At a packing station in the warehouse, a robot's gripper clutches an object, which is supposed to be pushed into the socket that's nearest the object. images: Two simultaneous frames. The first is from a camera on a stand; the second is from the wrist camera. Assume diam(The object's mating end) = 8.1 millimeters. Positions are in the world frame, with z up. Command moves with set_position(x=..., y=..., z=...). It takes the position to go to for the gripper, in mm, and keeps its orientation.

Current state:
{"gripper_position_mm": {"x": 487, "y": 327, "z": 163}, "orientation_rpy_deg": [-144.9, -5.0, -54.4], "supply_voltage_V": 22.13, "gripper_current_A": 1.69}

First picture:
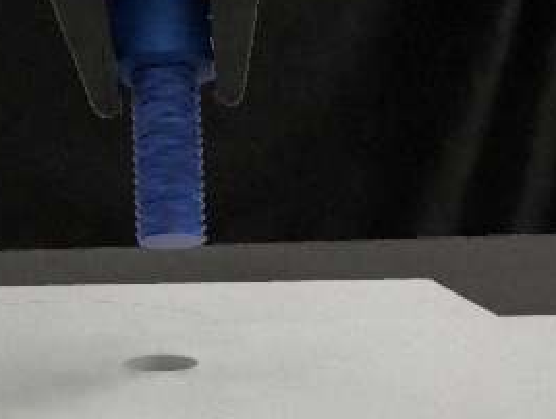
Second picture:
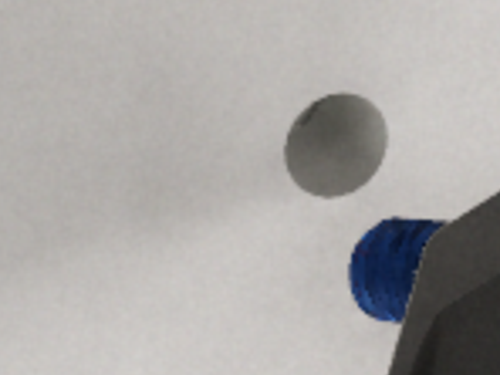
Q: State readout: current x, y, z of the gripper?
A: {"x": 487, "y": 327, "z": 163}
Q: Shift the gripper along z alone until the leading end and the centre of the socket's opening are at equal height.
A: set_position(x=487, y=327, z=148)
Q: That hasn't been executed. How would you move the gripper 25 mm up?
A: set_position(x=487, y=327, z=188)
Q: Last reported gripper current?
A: 1.69 A
